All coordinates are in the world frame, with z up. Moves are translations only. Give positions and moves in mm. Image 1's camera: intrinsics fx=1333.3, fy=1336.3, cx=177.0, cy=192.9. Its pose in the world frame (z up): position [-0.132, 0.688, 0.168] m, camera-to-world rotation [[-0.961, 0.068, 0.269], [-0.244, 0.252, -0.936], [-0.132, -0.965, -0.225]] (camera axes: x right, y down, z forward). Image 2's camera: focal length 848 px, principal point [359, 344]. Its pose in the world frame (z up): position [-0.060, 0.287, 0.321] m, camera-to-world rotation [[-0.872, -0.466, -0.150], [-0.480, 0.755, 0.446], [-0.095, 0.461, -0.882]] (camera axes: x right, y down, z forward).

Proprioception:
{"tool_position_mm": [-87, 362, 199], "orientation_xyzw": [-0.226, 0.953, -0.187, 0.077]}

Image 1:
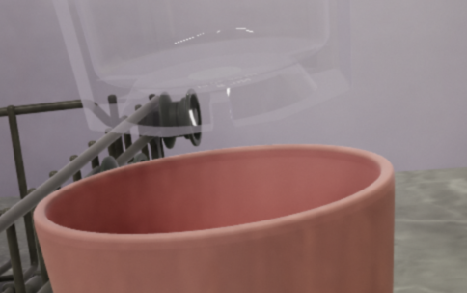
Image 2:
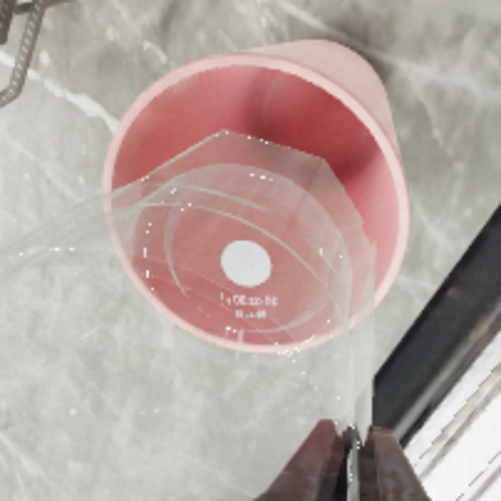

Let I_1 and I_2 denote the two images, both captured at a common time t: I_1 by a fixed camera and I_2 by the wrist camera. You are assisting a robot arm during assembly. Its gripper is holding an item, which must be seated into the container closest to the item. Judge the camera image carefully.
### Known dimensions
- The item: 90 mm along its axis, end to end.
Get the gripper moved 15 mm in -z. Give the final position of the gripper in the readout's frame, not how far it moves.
[-87, 362, 184]
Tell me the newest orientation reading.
[-0.226, 0.953, -0.187, 0.077]
